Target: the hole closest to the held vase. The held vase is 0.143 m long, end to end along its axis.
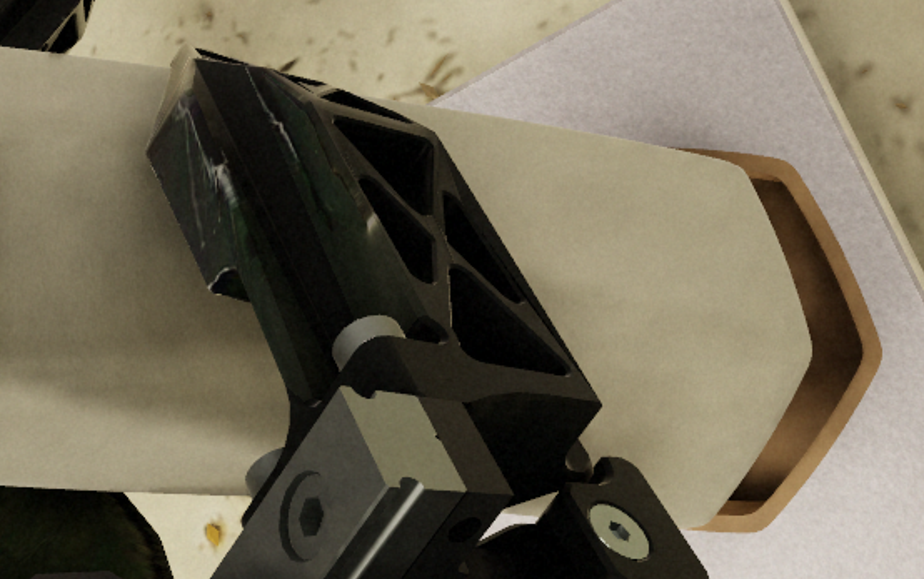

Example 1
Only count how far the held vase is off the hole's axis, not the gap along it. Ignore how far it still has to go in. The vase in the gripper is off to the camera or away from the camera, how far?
Away from the camera, 1 mm.
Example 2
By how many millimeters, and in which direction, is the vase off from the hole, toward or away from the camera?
1 mm away from the camera
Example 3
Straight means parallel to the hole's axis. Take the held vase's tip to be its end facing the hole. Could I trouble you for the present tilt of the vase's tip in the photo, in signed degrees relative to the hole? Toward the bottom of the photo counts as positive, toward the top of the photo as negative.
+6.7°
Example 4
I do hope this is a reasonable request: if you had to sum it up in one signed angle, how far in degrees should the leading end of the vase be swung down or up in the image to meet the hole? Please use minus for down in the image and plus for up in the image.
+6.7°
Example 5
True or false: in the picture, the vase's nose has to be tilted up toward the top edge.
True
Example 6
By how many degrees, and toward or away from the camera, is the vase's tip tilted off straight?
21.2 degrees, toward the camera.
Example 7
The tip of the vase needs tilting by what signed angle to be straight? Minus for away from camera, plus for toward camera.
-21.2°
